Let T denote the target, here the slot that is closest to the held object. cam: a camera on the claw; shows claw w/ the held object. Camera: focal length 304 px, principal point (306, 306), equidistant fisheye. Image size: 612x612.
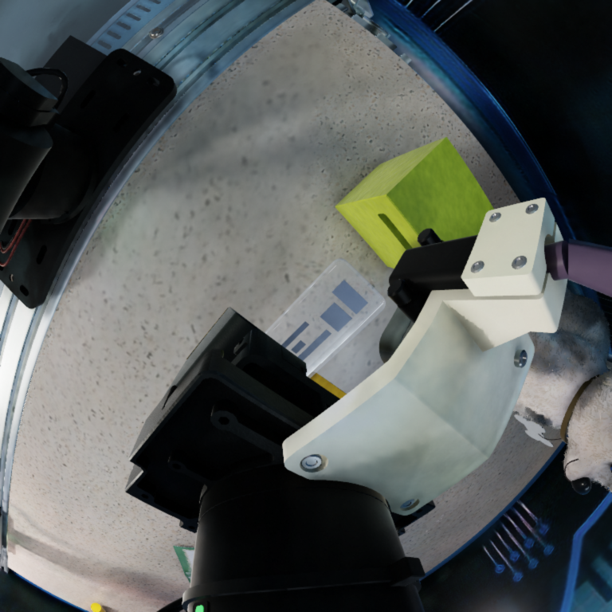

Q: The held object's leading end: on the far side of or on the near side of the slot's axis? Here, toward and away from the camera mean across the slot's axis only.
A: near side
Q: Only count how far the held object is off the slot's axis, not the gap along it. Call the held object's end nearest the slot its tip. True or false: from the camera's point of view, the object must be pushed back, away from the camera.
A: True
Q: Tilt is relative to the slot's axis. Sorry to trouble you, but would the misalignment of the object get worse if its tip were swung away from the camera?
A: No
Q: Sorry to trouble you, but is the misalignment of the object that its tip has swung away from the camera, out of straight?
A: No
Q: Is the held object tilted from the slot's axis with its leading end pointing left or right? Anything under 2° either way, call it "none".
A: none
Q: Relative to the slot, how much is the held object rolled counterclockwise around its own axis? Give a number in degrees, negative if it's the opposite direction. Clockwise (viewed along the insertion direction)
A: -1
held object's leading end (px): (365, 279)
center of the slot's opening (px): (403, 241)
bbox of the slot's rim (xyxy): [376, 213, 428, 269]
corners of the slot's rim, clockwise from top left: (376, 214), (384, 213), (428, 269), (419, 266)
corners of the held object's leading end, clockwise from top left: (341, 255), (384, 297), (388, 302), (344, 258)
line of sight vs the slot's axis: 71°
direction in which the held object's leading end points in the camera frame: [0.68, -0.70, -0.23]
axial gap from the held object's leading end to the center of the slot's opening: 30.6 mm
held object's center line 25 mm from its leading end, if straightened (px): (331, 314)
